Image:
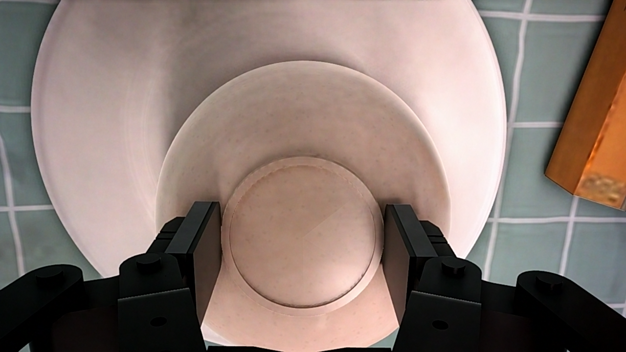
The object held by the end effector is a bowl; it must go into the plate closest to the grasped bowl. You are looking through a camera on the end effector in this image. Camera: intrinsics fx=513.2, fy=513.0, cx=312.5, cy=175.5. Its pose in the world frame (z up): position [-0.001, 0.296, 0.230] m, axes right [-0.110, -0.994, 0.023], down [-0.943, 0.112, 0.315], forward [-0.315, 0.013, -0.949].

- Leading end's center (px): (303, 205)
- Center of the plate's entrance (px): (274, 150)
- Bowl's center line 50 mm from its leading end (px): (302, 233)
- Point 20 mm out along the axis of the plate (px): (271, 163)
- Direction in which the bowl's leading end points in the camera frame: [-0.01, -0.11, 0.99]
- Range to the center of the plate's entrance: 22.6 cm
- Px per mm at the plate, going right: 2.3
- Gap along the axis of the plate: 21.4 mm
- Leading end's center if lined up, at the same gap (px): (271, 164)
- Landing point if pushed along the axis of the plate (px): (303, 188)
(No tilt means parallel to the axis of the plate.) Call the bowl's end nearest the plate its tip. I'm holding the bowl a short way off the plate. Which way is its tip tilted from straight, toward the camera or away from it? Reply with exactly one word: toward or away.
away
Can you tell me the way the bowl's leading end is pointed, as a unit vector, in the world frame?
[-0.21, 0.01, -0.98]
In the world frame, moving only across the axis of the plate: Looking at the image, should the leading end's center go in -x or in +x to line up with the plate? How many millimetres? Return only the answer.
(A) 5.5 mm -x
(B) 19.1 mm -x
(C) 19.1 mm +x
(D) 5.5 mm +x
C
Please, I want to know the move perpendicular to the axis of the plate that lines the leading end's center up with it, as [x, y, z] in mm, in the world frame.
[19.1, 10.8, 0.0]
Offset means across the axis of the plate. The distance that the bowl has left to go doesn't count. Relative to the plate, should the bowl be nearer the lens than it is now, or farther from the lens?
Nearer
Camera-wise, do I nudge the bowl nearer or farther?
nearer
